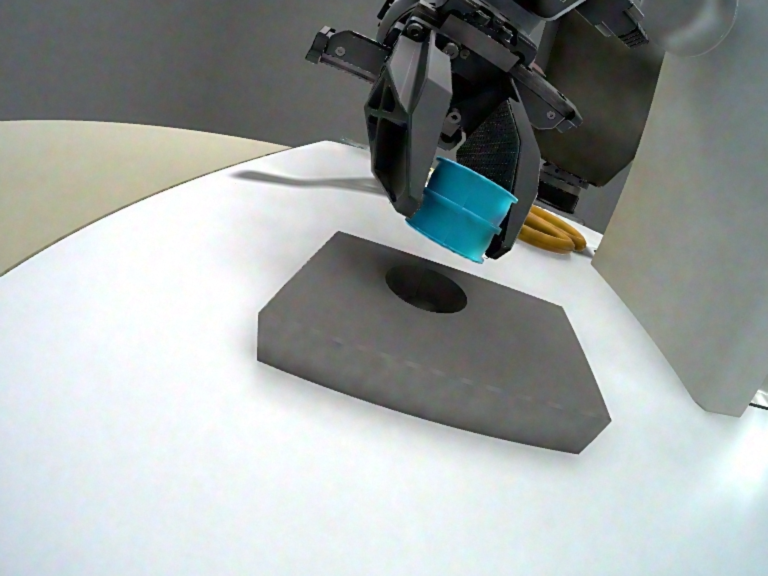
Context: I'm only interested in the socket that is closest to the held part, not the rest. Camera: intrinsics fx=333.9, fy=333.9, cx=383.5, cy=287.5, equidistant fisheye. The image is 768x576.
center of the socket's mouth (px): (427,287)
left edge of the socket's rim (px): (386,271)
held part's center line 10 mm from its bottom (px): (464,202)
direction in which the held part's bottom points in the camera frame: [-0.44, 0.84, 0.33]

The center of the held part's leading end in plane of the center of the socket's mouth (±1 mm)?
no
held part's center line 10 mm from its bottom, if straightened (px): (458,200)
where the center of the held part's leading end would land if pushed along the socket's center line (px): (426,287)
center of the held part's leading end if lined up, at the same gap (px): (444,240)

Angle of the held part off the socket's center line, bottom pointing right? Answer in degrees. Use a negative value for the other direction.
-9

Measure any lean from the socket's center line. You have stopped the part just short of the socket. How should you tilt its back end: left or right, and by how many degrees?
Left, 9°

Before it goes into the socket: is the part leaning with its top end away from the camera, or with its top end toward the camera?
away

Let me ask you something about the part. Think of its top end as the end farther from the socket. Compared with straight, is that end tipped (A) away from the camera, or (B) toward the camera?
A
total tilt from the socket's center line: 14°
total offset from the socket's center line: 0.00 cm
